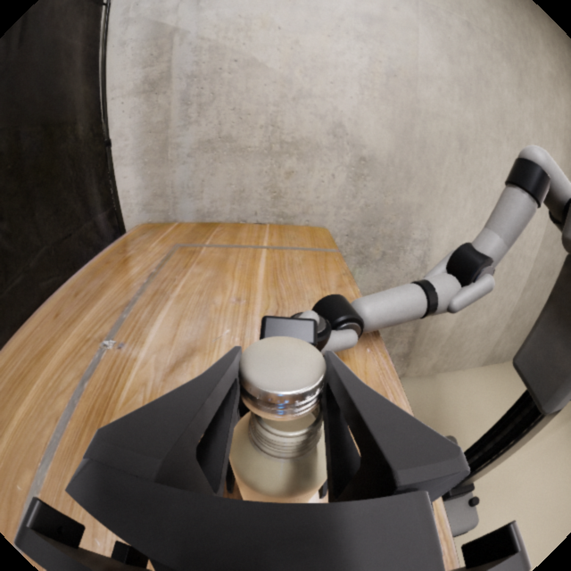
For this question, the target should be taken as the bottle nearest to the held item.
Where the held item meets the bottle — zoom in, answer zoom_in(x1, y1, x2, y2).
zoom_in(250, 310, 420, 480)
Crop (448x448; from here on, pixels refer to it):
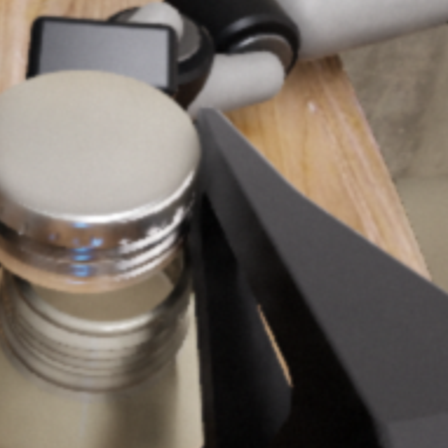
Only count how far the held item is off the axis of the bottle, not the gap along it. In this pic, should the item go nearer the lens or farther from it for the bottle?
Nearer
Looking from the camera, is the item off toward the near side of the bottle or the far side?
Far side
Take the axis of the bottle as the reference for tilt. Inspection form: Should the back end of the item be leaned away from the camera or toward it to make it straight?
The back end should be leaned 5° toward the camera.
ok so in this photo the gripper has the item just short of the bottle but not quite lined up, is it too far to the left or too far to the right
too far to the left
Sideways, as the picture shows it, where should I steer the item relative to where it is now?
Further right
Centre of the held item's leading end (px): [82, 204]
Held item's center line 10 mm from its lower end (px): [85, 165]
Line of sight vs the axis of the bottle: 33°
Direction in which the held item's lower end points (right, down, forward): [-0.05, 0.90, 0.43]
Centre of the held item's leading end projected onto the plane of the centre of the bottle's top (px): [81, 220]
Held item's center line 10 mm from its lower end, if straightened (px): [86, 169]
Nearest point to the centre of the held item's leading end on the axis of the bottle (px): [104, 234]
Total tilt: 5°
